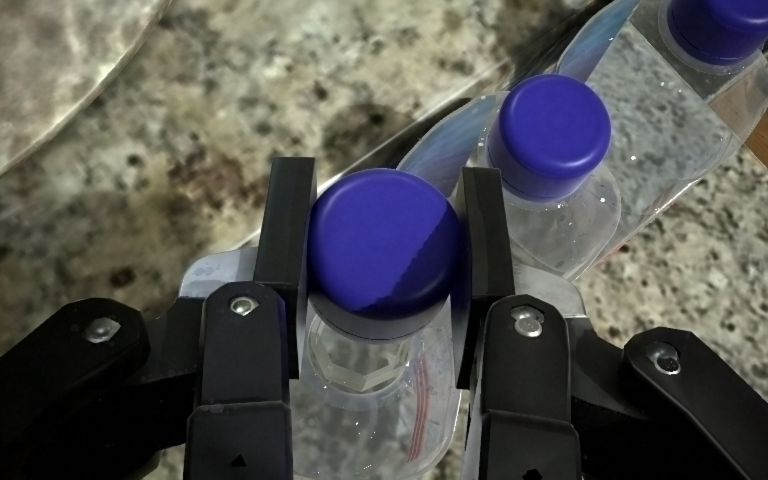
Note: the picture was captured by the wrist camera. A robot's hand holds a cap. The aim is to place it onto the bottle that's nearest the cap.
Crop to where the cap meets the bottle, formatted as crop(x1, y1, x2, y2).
crop(220, 190, 470, 440)
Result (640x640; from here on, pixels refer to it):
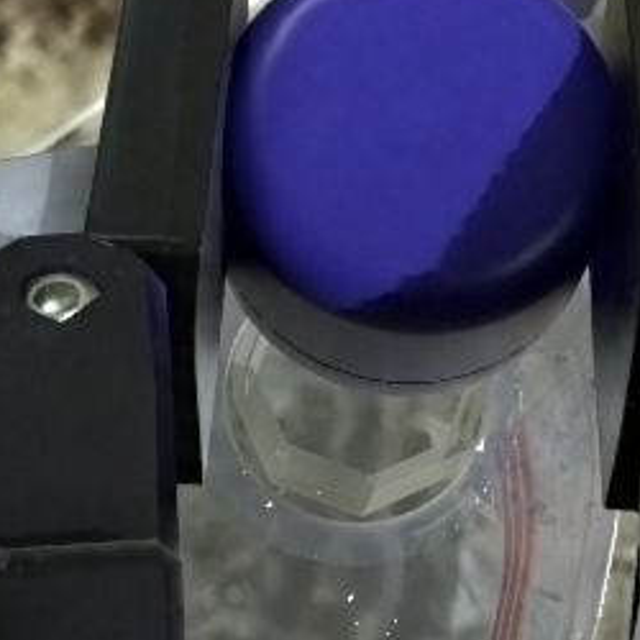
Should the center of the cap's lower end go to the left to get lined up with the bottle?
Yes
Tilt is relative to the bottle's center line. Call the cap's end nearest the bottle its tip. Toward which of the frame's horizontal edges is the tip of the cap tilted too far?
Toward the bottom edge
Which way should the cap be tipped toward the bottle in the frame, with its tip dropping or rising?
rising
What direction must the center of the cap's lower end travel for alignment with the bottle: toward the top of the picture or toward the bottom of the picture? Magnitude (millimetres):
Down, 5.6 mm
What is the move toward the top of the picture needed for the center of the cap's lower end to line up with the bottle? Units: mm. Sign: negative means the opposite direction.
-5.6
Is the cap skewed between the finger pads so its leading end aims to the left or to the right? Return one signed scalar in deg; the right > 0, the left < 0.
-1
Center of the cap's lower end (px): (402, 214)
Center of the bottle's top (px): (367, 357)
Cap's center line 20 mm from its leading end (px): (422, 118)
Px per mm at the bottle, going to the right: 11.1
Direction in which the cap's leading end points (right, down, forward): [-0.08, 0.37, 0.93]
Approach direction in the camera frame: [-0.09, 0.30, 0.95]
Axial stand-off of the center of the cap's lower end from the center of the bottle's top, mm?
Unclear when looking along the axis: probably 18 to 38 mm. A side view would help.
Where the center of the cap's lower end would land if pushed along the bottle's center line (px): (376, 296)
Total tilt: 4 degrees
